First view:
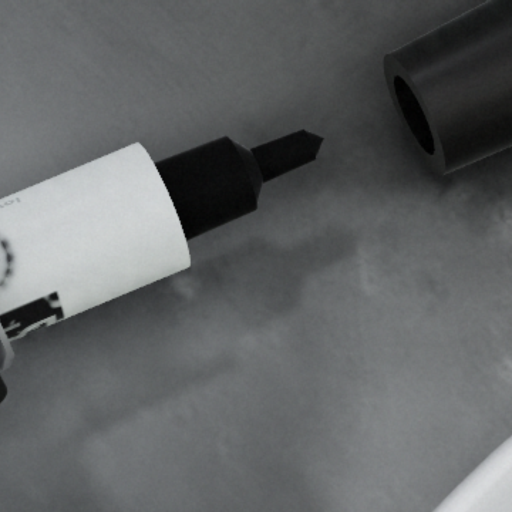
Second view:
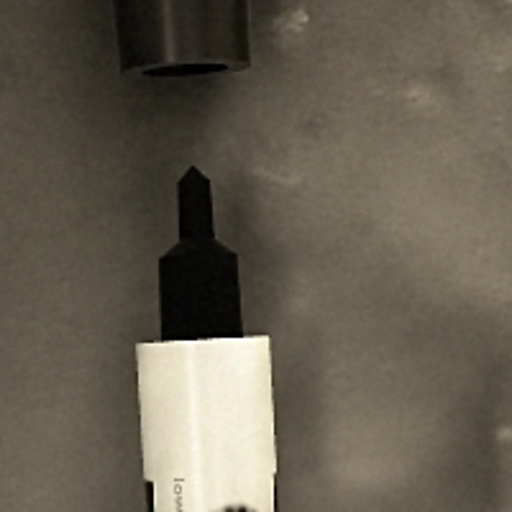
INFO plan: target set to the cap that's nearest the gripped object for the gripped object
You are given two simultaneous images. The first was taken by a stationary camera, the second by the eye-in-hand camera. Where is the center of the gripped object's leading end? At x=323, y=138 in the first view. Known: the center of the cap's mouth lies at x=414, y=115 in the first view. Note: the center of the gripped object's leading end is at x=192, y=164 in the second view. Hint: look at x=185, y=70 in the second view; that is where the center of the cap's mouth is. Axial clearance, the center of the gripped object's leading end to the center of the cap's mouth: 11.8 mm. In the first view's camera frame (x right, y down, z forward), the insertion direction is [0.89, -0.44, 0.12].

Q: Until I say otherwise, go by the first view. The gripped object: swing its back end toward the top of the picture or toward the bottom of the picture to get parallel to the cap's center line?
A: Down
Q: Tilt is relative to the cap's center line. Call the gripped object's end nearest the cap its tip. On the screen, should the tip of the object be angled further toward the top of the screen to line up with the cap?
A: Yes
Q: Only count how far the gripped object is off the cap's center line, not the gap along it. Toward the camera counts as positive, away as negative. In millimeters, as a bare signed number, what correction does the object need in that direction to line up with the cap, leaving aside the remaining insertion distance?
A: -3.3
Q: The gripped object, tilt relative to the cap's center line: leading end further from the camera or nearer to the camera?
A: Further
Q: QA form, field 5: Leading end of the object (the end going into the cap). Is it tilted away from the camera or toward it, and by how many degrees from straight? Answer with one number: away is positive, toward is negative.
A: 2°
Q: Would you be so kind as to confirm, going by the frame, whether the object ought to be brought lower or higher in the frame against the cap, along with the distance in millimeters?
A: Lower, 2.2 mm
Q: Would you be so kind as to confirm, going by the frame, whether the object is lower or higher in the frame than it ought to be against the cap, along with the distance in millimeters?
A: Higher, 2.2 mm
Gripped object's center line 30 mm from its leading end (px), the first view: x=92, y=234
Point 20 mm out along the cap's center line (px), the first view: x=266, y=185
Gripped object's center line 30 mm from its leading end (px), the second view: x=206, y=416
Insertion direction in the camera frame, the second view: [-0.07, -1.00, -0.01]
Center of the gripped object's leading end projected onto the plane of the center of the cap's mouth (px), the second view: x=185, y=65
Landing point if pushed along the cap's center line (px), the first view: x=411, y=96
